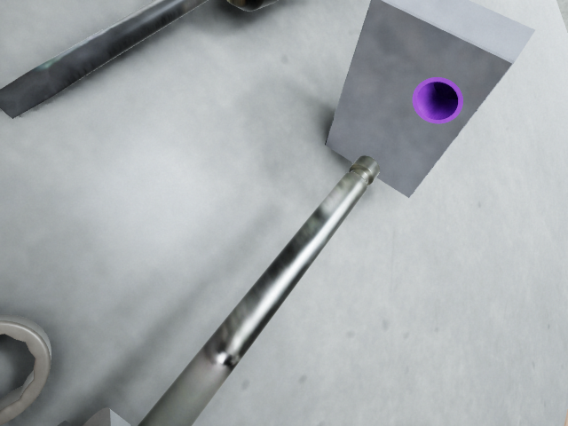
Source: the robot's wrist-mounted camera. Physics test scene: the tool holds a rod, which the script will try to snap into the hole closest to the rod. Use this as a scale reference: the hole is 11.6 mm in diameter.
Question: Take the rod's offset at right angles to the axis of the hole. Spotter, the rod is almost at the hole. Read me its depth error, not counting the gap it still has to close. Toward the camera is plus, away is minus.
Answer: -17.2 mm
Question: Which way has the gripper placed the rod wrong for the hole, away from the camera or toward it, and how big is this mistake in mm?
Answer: Away from the camera, 17.2 mm.
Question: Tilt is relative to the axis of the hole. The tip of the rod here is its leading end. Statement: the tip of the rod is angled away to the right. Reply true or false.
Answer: false
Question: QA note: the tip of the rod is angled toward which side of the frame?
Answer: Left
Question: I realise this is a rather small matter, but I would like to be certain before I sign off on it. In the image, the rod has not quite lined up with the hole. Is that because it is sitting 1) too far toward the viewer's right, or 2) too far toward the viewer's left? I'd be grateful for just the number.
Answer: 2
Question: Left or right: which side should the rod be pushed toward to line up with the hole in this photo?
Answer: right
